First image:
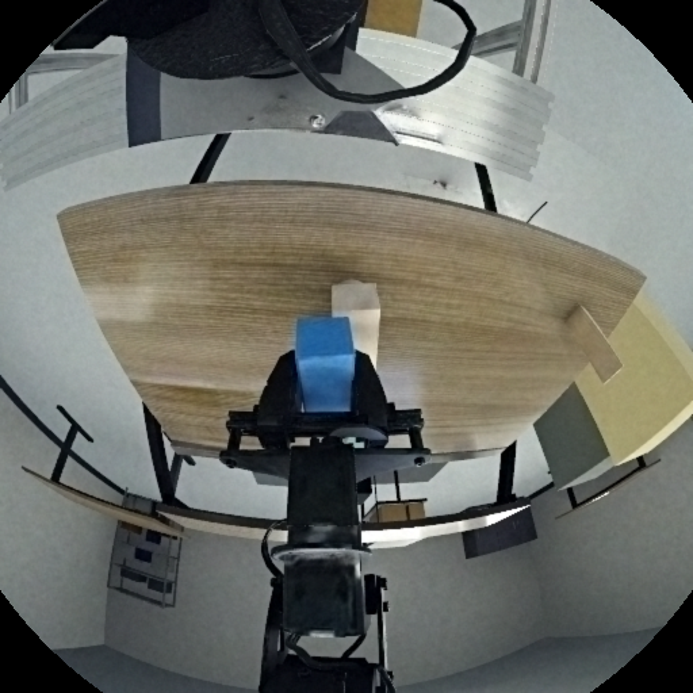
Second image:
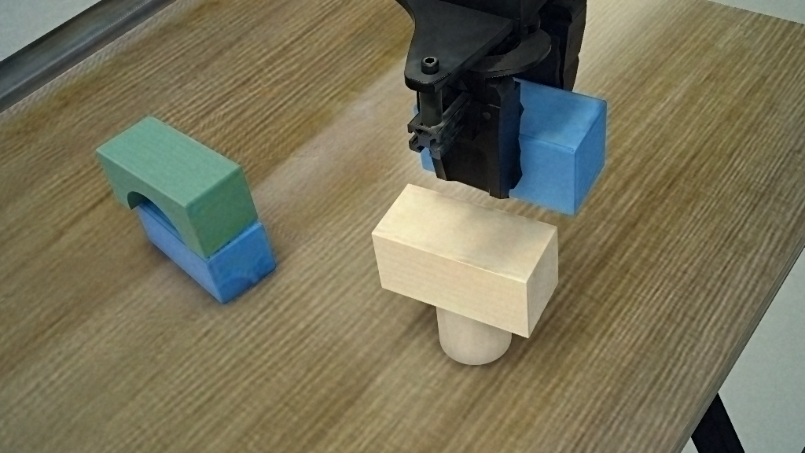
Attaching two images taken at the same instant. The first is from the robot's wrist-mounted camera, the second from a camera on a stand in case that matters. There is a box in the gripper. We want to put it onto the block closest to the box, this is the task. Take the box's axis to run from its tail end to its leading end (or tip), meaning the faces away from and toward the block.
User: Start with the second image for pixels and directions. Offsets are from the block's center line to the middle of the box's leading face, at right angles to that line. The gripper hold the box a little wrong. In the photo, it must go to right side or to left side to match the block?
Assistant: Left side
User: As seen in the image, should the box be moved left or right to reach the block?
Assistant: Left
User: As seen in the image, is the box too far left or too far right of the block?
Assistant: Too far right
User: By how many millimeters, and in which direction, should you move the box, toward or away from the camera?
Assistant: 13 mm toward the camera
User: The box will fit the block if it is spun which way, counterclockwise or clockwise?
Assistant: counterclockwise
